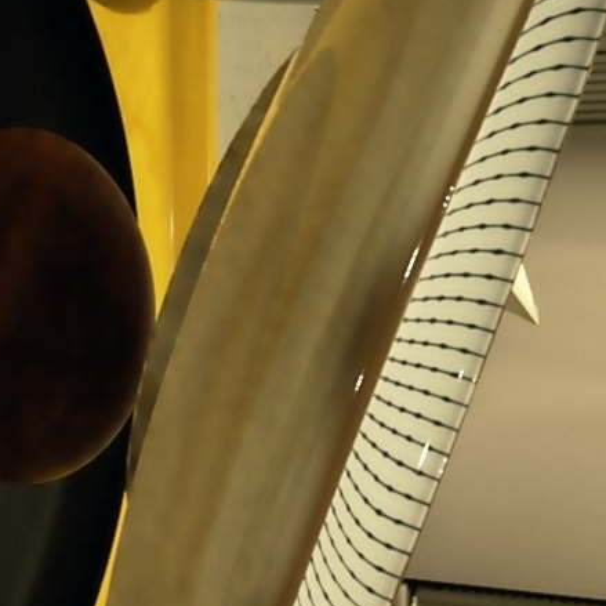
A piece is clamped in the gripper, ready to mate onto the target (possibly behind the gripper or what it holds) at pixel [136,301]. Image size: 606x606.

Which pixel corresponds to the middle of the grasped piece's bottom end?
(261, 311)
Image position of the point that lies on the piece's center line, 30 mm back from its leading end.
(444, 375)
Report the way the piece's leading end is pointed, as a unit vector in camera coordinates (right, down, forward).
[-0.91, -0.35, 0.24]
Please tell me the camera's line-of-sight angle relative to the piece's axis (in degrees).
75 deg
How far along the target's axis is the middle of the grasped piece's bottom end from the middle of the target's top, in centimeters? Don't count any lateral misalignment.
2.06 cm
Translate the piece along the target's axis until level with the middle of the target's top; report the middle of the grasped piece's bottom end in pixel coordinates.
(140, 308)
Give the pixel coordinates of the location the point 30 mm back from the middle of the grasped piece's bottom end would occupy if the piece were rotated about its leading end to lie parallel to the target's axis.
(457, 317)
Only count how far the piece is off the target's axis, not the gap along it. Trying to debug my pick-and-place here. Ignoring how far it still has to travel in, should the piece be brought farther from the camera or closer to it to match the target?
Closer
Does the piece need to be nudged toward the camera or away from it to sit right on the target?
Toward it
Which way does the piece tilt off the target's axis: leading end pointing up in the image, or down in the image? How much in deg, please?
up, 17 deg
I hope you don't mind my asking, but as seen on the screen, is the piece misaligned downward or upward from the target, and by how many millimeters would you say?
Downward, 1.1 mm
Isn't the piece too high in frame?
No
